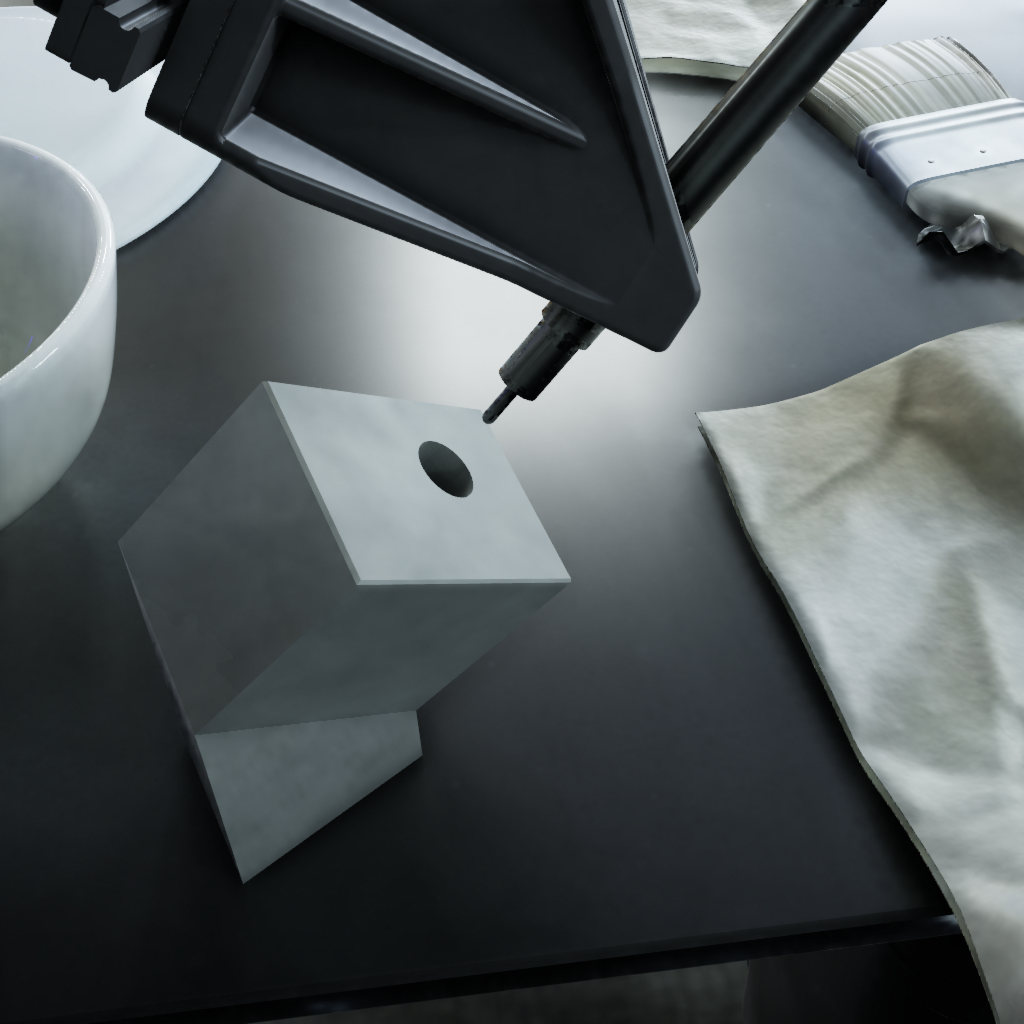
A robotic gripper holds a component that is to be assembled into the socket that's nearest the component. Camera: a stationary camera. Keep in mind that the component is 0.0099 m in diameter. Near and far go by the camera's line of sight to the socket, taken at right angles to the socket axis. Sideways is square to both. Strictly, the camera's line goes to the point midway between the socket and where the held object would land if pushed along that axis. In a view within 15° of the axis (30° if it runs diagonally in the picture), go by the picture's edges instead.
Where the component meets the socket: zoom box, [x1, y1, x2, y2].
[350, 320, 600, 570]
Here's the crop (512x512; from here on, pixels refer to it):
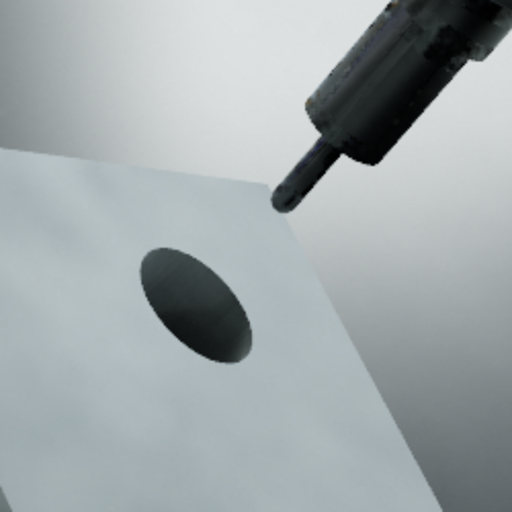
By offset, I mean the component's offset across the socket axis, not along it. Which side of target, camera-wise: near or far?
Near.
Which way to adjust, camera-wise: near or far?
Far.
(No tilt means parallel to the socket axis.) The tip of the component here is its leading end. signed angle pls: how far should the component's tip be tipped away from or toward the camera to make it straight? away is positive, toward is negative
+5.3°
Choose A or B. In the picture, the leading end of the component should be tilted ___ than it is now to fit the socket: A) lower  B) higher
B
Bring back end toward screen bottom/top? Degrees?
Toward screen bottom, 5.3°
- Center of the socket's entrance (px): [196, 305]
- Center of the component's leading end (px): [275, 209]
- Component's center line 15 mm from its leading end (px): [385, 81]
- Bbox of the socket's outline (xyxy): [139, 247, 252, 363]
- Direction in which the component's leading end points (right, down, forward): [-0.61, 0.67, 0.42]
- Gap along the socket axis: 1.26 cm
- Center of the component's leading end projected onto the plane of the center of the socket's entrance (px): [182, 298]
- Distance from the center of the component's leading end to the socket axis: 0.16 cm
